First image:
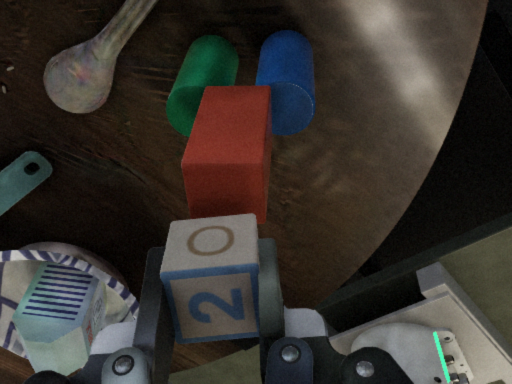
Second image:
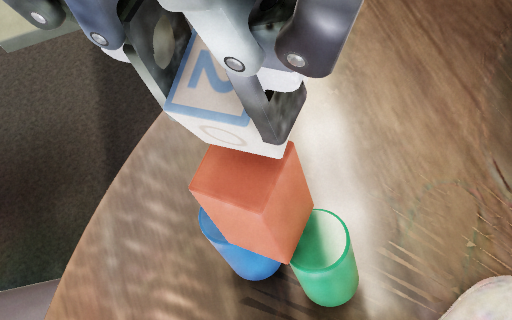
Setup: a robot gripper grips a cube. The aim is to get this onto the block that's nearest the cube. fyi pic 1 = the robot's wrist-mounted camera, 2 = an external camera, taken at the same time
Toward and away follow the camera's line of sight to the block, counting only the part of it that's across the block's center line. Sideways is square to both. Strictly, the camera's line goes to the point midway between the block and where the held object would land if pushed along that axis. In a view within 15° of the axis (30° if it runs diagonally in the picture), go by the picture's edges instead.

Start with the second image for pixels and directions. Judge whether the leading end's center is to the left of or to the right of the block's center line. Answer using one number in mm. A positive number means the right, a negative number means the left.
+13.0

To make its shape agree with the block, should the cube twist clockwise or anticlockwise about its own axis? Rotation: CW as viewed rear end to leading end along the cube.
clockwise

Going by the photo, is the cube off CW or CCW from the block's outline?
It's off 3° CCW.

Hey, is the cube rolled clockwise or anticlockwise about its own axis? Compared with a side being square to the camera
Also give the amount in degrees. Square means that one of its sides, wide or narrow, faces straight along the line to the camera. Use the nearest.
anticlockwise, 30 deg

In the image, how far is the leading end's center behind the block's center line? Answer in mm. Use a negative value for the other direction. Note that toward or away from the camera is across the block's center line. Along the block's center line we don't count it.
+9.3

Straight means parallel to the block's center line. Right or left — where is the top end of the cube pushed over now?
It is pushed over to the left.

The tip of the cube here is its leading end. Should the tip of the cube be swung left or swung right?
It should be swung left.

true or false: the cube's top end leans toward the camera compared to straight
true
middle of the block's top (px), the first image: [224, 195]
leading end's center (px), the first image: [218, 250]
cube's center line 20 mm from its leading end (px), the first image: [216, 285]
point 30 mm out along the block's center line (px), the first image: [213, 254]
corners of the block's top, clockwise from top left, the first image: [179, 162], [263, 163], [265, 225], [190, 224]
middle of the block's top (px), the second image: [240, 164]
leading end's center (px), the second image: [256, 110]
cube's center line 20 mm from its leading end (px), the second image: [232, 86]
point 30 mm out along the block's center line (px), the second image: [218, 122]
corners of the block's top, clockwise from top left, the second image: [221, 118], [295, 140], [260, 215], [185, 188]
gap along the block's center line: 13.0 mm
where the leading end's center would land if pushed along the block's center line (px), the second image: [264, 128]
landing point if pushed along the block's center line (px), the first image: [222, 226]

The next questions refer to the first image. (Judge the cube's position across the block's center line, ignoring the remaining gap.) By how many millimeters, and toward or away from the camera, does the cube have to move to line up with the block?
15.9 mm toward the camera.
